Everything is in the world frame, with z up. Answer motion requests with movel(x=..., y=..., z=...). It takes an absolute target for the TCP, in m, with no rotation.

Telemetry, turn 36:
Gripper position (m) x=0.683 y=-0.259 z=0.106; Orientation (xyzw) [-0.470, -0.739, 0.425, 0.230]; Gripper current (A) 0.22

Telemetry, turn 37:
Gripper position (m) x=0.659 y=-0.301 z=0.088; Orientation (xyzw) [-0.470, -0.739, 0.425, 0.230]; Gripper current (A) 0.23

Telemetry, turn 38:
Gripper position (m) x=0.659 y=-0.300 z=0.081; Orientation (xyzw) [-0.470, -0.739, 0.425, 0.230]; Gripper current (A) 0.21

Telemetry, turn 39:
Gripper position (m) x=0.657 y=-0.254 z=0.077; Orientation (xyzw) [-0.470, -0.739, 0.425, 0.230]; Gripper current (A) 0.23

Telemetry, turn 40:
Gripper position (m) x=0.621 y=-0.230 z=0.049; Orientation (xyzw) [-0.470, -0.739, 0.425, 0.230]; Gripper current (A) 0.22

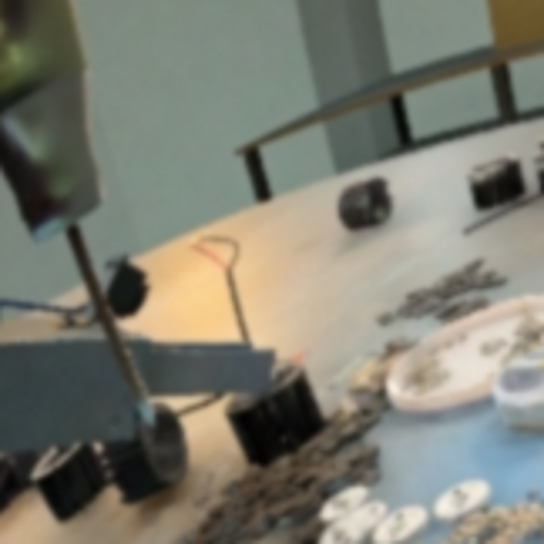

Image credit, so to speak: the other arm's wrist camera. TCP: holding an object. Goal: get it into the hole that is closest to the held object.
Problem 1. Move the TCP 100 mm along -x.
movel(x=0.521, y=-0.230, z=0.049)
